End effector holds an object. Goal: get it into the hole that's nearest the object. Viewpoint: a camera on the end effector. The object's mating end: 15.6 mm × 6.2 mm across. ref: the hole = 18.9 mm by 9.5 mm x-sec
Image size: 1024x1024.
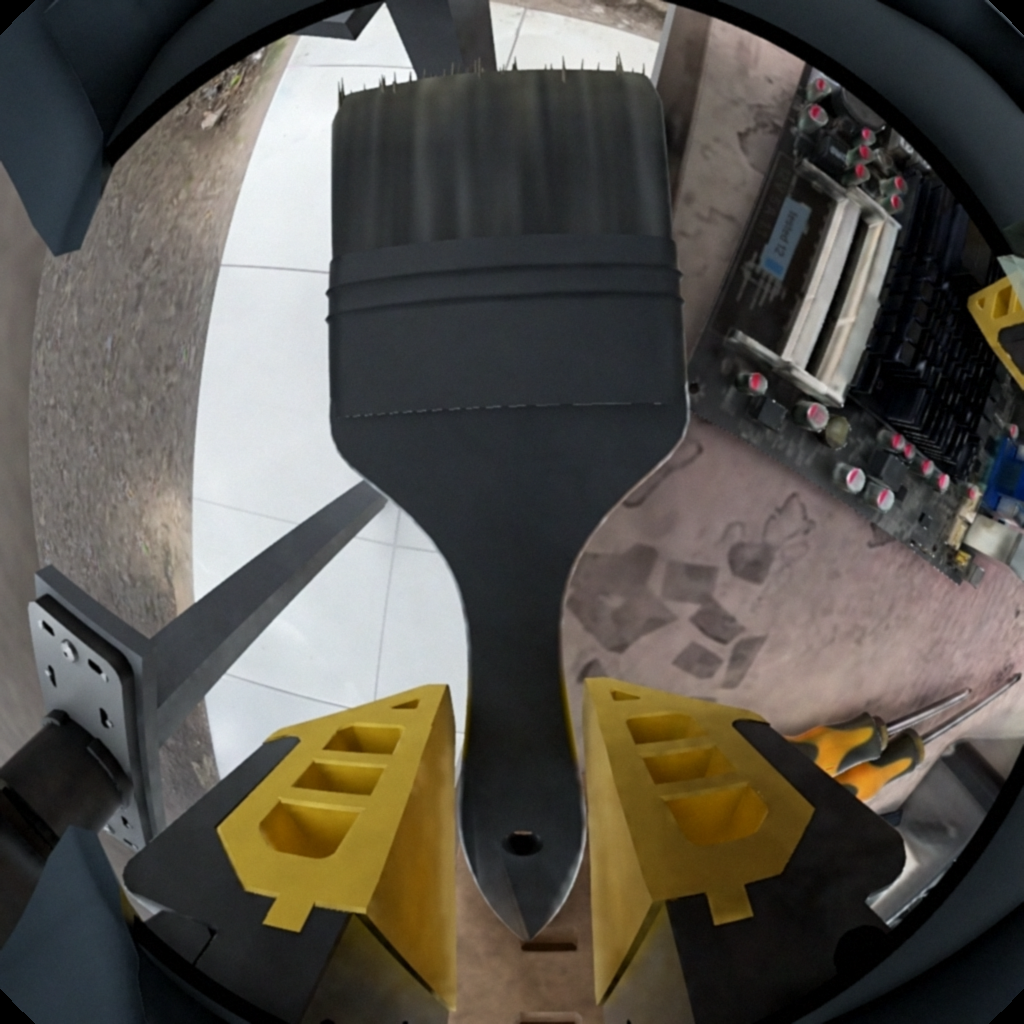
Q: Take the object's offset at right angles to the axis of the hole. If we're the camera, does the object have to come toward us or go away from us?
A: away from us
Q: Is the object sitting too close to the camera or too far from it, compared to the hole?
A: Too close
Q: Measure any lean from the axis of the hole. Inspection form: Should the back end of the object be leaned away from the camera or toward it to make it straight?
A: The back end should be leaned 7° toward the camera.
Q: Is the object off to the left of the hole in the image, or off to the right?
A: It's off to the left.
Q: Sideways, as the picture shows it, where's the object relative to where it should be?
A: Too far left
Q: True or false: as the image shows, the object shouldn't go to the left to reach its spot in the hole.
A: True
